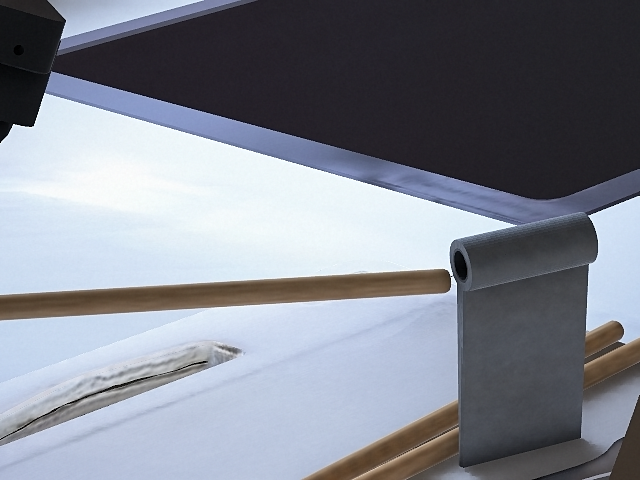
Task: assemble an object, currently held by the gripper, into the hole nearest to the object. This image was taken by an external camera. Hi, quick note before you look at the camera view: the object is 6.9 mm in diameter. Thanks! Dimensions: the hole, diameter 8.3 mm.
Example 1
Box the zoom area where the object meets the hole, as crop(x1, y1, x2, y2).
crop(340, 210, 490, 360)
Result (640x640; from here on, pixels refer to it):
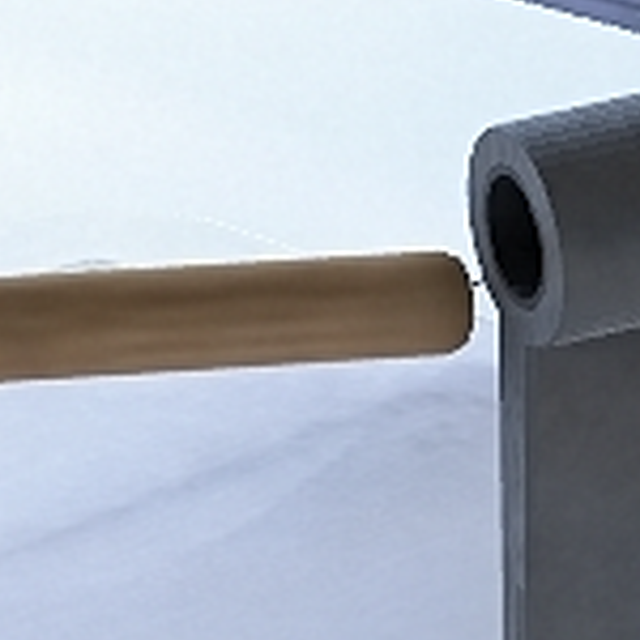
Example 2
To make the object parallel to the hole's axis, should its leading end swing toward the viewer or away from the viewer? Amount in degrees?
away, 2°
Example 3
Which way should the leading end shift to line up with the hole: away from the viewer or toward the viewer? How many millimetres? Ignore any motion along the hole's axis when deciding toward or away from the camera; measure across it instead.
toward, 8.7 mm
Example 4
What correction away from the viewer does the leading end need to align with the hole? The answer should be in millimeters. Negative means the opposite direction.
-8.7
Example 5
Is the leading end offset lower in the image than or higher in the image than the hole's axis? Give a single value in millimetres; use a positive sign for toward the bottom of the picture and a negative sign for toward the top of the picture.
+3.4
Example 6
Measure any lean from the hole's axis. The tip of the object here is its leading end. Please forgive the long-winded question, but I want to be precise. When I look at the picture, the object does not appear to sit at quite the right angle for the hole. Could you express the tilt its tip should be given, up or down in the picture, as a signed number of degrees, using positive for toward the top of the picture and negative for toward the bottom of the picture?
+9°
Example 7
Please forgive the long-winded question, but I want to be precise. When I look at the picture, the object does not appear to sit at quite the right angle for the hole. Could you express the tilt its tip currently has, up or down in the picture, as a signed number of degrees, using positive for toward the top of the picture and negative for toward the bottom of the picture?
-9°
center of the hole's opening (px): x=514, y=237
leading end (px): x=461, y=301
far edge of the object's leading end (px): x=443, y=305
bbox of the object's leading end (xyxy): [443, 249, 478, 354]
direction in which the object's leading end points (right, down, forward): [0.96, -0.05, 0.28]
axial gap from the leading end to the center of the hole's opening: 1.2 mm
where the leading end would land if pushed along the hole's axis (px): x=477, y=298
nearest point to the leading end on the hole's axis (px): x=498, y=240
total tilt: 9°
